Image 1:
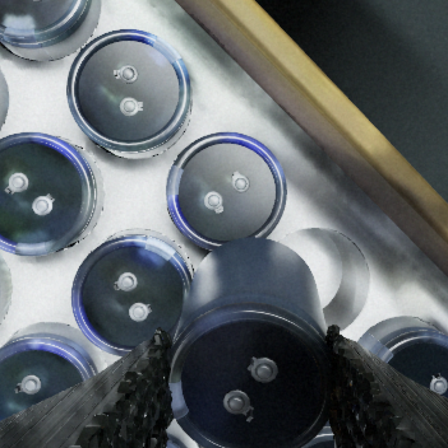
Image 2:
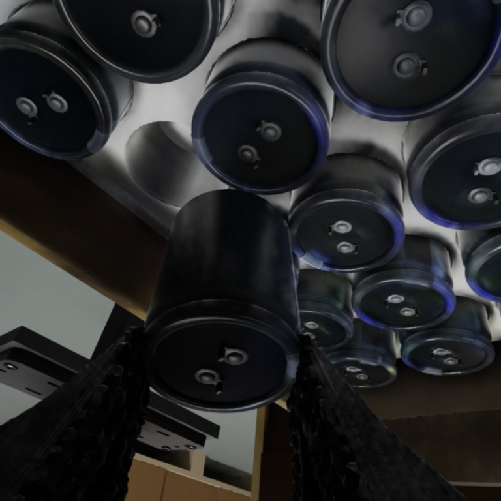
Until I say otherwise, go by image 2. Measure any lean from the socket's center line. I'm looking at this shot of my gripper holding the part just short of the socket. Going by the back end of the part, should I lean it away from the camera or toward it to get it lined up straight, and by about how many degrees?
Away from the camera, 15°
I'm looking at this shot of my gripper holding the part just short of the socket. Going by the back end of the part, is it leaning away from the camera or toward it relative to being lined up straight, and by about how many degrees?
Toward the camera, 15°
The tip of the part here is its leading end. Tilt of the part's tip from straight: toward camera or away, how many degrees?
Away, 15°
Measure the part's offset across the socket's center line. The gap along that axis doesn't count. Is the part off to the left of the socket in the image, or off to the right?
It's off to the right.
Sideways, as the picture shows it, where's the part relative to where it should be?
Too far right
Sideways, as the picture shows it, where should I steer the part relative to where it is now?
Further left
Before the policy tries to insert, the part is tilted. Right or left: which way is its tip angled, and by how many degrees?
Left, 5 degrees
